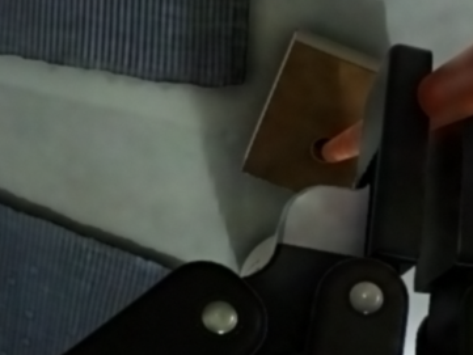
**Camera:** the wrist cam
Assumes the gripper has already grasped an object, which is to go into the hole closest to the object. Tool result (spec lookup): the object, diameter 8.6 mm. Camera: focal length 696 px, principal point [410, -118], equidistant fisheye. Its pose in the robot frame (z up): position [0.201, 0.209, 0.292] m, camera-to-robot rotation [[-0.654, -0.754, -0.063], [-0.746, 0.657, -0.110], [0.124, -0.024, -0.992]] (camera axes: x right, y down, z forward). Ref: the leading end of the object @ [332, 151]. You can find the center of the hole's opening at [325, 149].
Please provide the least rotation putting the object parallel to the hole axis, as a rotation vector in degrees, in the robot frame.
[-20, -14, 0]

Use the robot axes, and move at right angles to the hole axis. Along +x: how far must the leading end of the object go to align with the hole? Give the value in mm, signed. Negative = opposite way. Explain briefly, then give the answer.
Move right ≈ -2.9 mm, along [-0.65, -0.76, 0.00]
Move to the far side ≈ -0.3 mm, along [-0.76, 0.65, 0.00]
x: -2.9 × -0.65 + -0.3 × -0.76 = 2.1 mm
=> 2.1

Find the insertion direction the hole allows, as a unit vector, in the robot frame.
[0.00, 0.00, -1.00]

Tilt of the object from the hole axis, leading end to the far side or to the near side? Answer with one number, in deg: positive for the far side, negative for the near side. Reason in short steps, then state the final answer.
Leading end at [332, 151]
50 mm back along its center line: [347, 144]
If it were straight, that would be at [335, 204]
The difference has a component of 54.6 px to the near side
At about 2.76 px/mm, that's 54.6 / 2.76 = 19.8 mm
Its tail end leans asin(19.8 / 50) = 23° that way, so its leading end points to the far side
=> 23

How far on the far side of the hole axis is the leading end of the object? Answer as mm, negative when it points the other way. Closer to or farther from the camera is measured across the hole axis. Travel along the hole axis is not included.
0.3

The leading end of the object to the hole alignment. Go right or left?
Left

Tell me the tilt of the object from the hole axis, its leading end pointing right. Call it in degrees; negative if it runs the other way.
-6

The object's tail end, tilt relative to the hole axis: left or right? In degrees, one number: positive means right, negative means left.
6
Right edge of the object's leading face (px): [343, 151]
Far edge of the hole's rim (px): [325, 161]
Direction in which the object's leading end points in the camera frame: [-0.21, 0.42, 0.88]
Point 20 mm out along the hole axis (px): [325, 168]
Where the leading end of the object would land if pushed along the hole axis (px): [332, 150]
